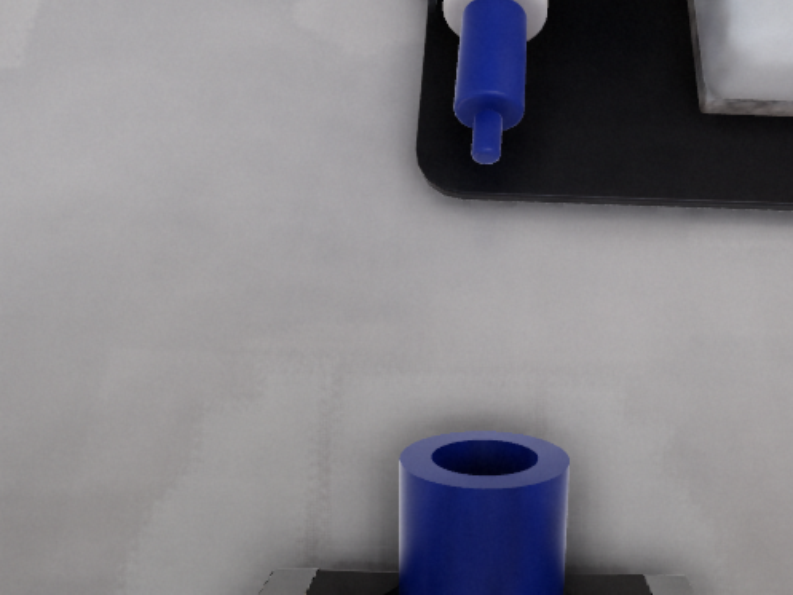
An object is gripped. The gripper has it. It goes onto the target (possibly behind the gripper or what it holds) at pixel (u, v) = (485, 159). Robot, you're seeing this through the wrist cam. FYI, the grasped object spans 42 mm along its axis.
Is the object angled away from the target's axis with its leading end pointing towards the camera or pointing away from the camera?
towards

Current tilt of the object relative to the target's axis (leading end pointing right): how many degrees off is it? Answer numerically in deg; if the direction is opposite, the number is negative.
-1

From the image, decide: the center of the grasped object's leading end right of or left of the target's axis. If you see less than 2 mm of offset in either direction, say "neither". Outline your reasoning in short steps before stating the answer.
Leading end at [484, 456], target at [485, 159]
Gap along the axis ≈ 43.1 mm
Pushed straight on, it lands at [497, 129]
Its miss has a component of 10.3 px right
Scale that way ≈ 6.92 px/mm
Offset = 10.3 / 6.92 = 1.5 mm
Final answer: neither

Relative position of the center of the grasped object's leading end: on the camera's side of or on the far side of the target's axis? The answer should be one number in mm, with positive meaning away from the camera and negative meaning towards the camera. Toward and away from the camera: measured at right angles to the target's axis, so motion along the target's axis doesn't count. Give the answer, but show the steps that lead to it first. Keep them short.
Leading end at [484, 456], target at [485, 159]
Gap along the axis ≈ 43.1 mm
Pushed straight on, it lands at [497, 129]
Its miss has a component of 29.8 px towards the camera
Scale that way ≈ 3.6 px/mm
Offset = 29.8 / 3.6 = 8.3 mm
Final answer: -8.3
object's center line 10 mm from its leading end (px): [482, 546]
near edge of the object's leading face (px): [485, 488]
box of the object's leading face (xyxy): [400, 431, 569, 488]
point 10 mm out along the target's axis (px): [483, 219]
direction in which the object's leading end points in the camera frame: [0.02, -1.00, 0.02]
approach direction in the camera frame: [0.03, -0.90, 0.43]
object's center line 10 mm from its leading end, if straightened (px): [481, 555]
